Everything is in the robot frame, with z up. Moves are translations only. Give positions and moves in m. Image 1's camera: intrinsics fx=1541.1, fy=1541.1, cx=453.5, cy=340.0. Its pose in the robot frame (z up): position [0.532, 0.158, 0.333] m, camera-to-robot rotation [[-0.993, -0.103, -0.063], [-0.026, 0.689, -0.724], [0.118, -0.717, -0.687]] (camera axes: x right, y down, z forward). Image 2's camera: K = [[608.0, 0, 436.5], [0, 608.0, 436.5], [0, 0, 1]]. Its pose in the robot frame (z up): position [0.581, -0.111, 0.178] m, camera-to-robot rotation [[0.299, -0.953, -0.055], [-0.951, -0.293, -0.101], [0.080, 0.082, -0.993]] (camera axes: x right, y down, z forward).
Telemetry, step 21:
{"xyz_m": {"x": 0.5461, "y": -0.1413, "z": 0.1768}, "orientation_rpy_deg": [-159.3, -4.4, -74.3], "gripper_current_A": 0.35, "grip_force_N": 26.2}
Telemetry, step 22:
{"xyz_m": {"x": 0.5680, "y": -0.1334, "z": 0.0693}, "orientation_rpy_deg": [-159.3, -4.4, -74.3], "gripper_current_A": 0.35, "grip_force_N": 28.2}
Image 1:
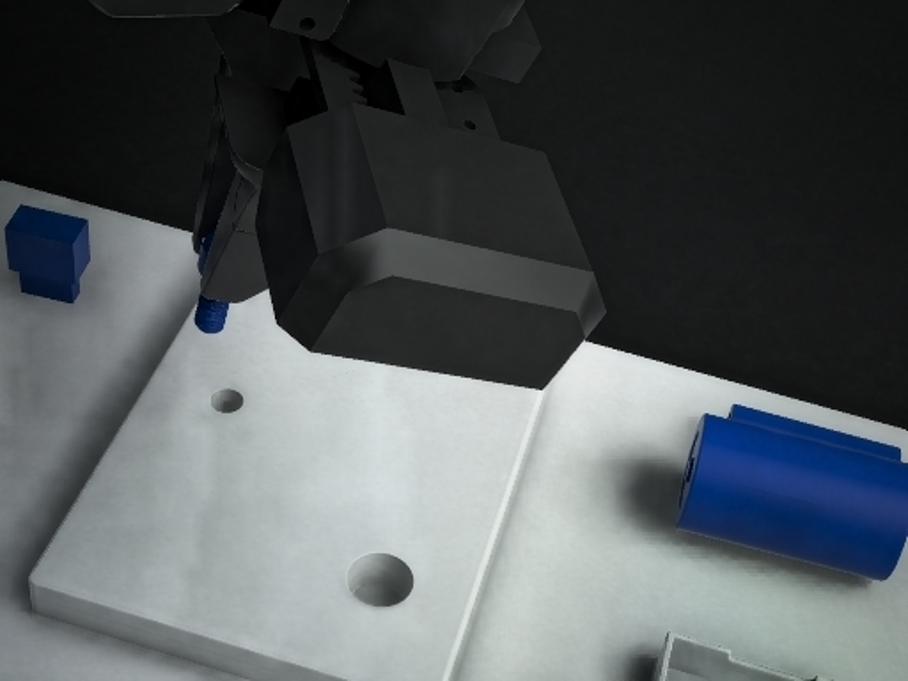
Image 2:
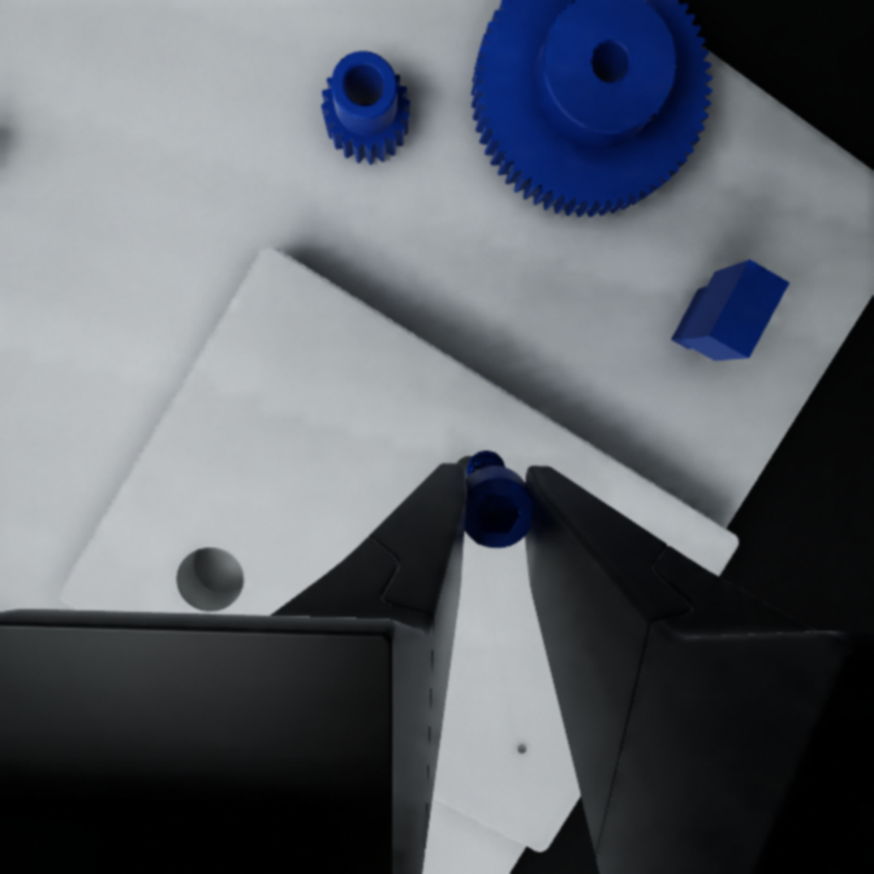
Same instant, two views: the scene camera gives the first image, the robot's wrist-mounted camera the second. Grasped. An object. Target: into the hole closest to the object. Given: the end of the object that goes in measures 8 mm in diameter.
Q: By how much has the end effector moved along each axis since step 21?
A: {"x": 0.0219, "y": 0.0079, "z": -0.1075}
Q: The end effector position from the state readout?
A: {"x": 0.5680, "y": -0.1334, "z": 0.0693}
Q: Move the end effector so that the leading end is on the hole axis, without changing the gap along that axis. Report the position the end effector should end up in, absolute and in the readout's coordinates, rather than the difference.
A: {"x": 0.5632, "y": -0.1362, "z": 0.0693}
